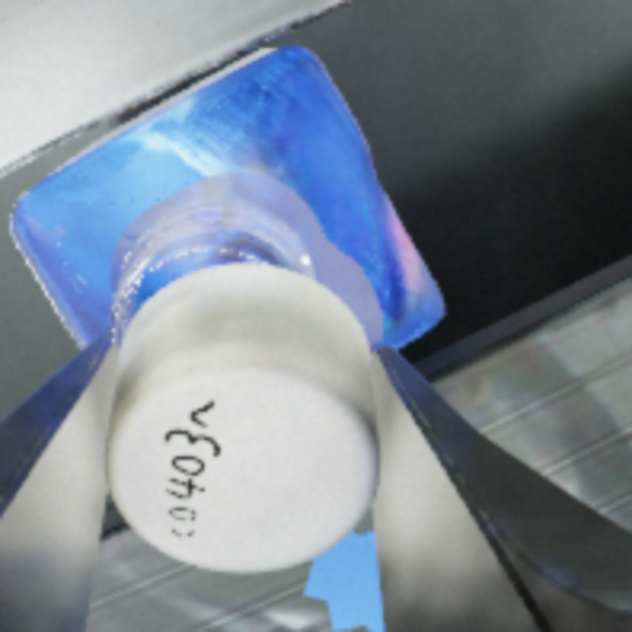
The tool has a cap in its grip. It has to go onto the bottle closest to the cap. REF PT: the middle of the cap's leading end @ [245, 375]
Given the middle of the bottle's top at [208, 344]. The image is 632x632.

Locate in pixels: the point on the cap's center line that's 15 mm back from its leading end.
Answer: [243, 432]
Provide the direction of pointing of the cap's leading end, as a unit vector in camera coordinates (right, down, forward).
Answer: [0.00, -0.53, 0.85]
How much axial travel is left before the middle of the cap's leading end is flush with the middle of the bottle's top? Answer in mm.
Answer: 6 mm
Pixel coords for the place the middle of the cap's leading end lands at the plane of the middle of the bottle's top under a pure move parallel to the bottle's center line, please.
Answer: [244, 364]
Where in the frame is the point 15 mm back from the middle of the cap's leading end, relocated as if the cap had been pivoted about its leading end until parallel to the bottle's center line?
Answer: [245, 410]
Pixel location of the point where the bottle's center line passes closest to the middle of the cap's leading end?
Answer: [207, 354]
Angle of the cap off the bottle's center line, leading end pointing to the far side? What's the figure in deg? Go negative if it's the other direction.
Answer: -14
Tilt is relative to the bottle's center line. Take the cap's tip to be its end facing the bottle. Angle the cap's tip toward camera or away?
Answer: away
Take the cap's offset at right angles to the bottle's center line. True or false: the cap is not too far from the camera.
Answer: False
